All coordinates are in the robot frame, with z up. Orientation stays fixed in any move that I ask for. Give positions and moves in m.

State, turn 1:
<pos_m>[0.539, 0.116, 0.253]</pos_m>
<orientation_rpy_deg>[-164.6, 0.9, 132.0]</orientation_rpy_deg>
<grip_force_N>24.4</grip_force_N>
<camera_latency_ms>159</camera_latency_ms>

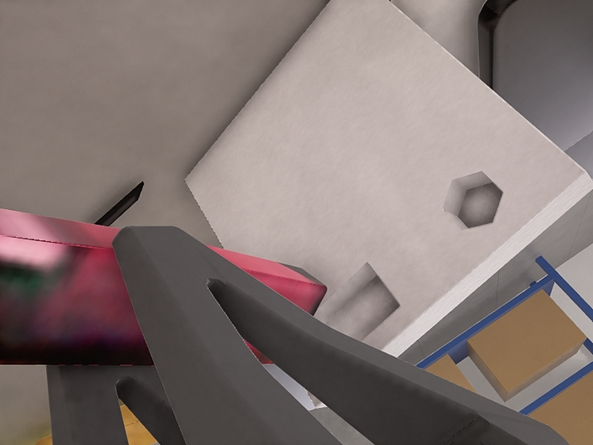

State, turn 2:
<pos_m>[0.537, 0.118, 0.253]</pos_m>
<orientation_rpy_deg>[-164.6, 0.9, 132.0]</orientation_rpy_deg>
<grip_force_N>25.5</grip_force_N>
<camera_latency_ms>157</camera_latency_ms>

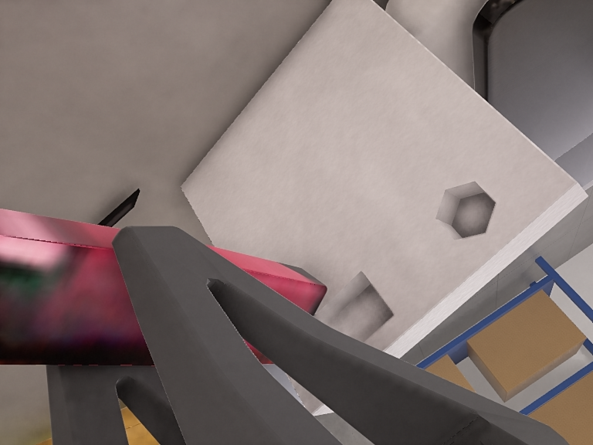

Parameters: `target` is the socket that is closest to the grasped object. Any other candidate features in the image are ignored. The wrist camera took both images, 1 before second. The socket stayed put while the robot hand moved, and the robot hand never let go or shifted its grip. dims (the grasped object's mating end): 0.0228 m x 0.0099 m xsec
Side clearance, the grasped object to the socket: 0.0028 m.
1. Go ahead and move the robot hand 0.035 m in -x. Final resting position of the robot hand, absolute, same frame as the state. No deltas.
[0.502, 0.118, 0.253]
